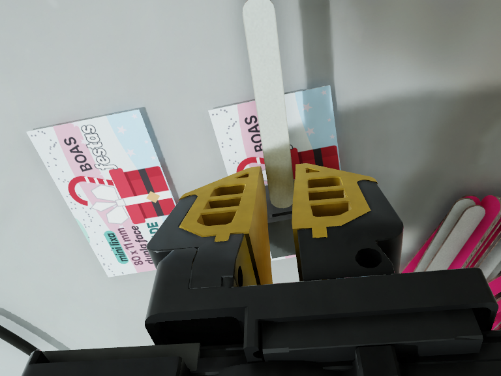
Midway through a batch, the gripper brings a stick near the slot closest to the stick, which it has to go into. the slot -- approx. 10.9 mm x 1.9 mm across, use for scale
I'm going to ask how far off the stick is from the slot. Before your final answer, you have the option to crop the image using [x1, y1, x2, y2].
[230, 130, 360, 260]
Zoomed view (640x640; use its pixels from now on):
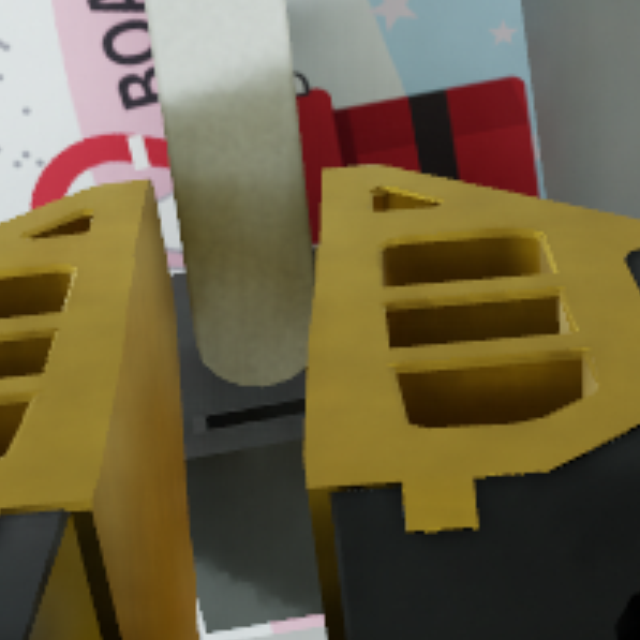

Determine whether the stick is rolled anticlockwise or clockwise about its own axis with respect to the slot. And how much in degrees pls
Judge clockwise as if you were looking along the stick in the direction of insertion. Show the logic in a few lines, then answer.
Across its leading end, its midline runs from [220, 387] to [308, 377]
Matched to the slot, that would run from [220, 387] to [308, 377]
So it's rolled about 0°
So: 0 degrees

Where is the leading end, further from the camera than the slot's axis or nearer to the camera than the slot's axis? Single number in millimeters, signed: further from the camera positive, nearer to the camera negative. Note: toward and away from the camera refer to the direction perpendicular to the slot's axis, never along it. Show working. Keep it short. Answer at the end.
Leading end at [264, 382], slot at [269, 411]
Gap along the axis ≈ 5.0 mm
Pushed straight in, it lands at [275, 428]
Its miss has a component of 17.8 px nearer to the camera
Scale that way ≈ 7.63 px/mm
Offset = 17.8 / 7.63 = 2.3 mm
So: -2.3

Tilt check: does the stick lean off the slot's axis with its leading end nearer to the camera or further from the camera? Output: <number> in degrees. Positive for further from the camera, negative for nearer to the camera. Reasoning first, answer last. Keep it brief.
Leading end at [264, 382]
30 mm back along its center line: [223, 63]
If it were straight, that would be at [194, 72]
The difference has a component of 2.4 px further from the camera
At about 6.83 px/mm, that's 2.4 / 6.83 = 0.4 mm
Its rear end leans asin(0.4 / 30) = 1° that way, so its leading end points nearer to the camera
So: -1

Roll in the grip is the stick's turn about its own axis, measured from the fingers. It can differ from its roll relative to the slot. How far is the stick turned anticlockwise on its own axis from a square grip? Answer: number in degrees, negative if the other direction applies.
3

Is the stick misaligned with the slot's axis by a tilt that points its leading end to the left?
yes

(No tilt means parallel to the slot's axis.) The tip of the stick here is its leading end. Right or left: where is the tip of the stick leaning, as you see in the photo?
left

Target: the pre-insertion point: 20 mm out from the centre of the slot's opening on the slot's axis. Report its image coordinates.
[225, 219]
